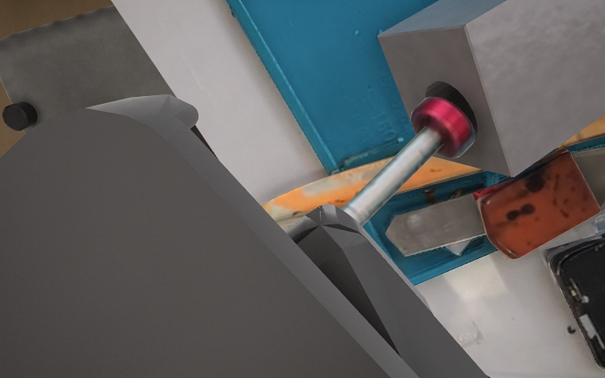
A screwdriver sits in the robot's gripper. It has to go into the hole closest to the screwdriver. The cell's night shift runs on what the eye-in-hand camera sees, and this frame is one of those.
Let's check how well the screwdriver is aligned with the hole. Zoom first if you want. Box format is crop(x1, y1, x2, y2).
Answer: crop(240, 0, 510, 270)
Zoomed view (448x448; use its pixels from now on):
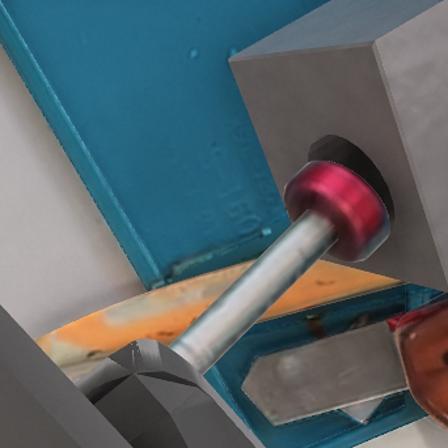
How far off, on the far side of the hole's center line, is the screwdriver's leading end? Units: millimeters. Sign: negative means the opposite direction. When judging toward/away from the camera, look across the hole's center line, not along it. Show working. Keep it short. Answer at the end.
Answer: Leading end at (348, 199), hole at (349, 189)
Gap along the axis ≈ 3.6 mm
Pushed straight in, it lands at (362, 189)
Its miss has a component of 11.2 px closer to the camera
Scale that way ≈ 2.91 px/mm
Offset = 11.2 / 2.91 = 3.8 mm
Answer: -3.8
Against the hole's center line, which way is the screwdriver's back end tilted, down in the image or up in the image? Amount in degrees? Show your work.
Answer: Leading end at (348, 199)
30 mm back along its center line: (236, 309)
If it were straight, that would be at (217, 282)
The difference has a component of 33.7 px down in the image
At about 5.68 px/mm, that's 33.7 / 5.68 = 5.9 mm
Its back end leans asin(5.9 / 30) = 11° that way, so its leading end points up in the image
Answer: Down, 11 degrees
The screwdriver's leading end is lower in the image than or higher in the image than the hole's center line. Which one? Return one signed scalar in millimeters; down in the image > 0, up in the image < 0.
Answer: 1.4
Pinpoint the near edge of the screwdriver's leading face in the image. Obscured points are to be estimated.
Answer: (373, 183)
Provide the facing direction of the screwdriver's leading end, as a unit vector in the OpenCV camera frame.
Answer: [0.71, -0.68, 0.19]
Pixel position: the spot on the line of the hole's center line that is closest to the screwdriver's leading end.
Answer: (334, 198)
